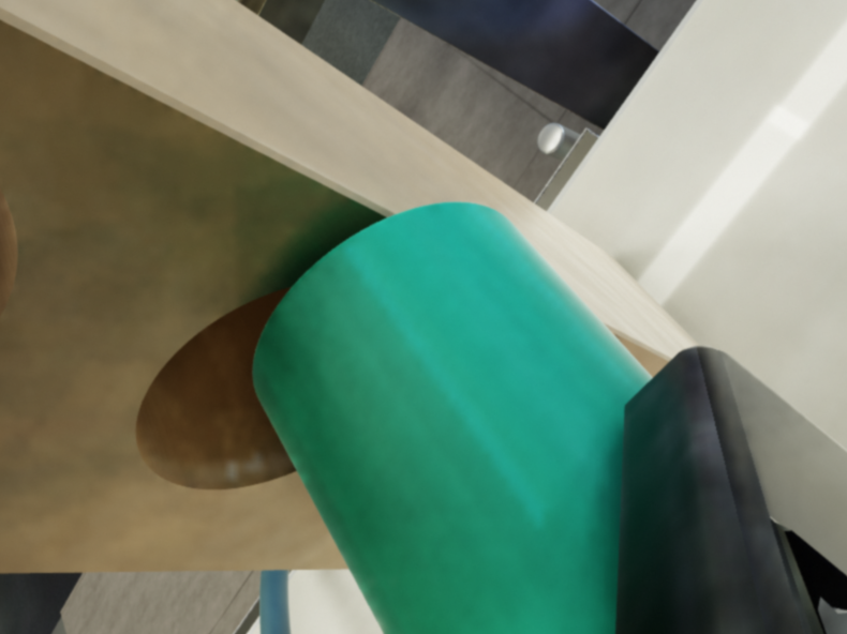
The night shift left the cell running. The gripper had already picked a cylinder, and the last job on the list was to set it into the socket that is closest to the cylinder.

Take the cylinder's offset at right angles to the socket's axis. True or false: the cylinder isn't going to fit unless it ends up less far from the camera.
False
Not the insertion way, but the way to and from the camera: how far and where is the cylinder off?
5.8 mm too close to the camera
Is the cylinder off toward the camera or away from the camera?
toward the camera
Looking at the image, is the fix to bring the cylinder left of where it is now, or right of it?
The fix is to bring it left.
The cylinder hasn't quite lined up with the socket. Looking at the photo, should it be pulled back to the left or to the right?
It should be pulled back to the left.
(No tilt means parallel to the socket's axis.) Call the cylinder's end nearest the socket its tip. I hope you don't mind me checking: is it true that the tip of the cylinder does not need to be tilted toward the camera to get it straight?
Yes
